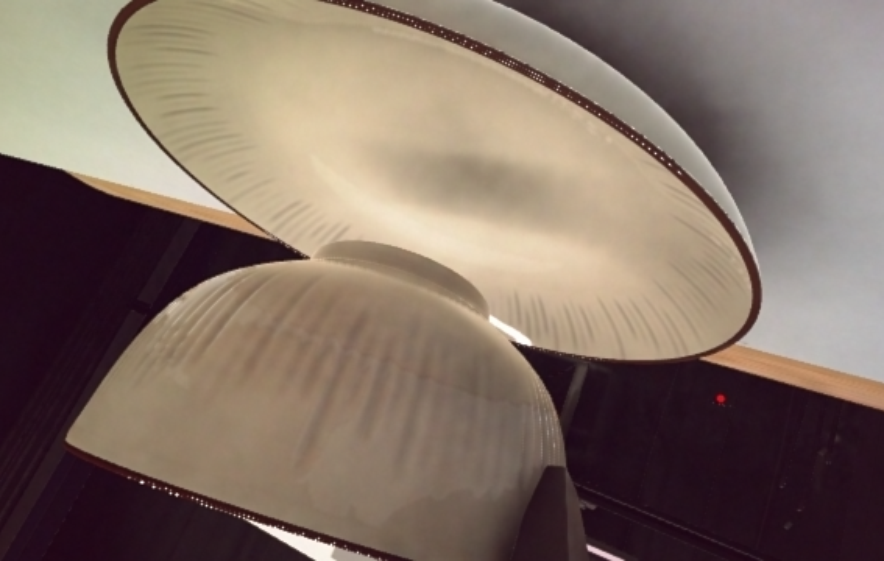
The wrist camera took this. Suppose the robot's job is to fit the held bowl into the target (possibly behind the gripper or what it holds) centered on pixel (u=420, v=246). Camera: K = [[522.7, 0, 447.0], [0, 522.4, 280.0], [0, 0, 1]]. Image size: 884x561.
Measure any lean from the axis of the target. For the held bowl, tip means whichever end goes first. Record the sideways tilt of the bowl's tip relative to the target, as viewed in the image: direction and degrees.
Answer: Left, 4.1°

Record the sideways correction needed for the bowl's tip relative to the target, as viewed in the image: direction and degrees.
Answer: Right, 4.1°

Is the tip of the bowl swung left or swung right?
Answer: It's swung left.

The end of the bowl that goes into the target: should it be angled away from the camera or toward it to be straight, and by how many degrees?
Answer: Toward the camera, 7.7°

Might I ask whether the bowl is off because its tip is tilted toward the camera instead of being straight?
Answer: No

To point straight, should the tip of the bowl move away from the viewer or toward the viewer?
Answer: toward
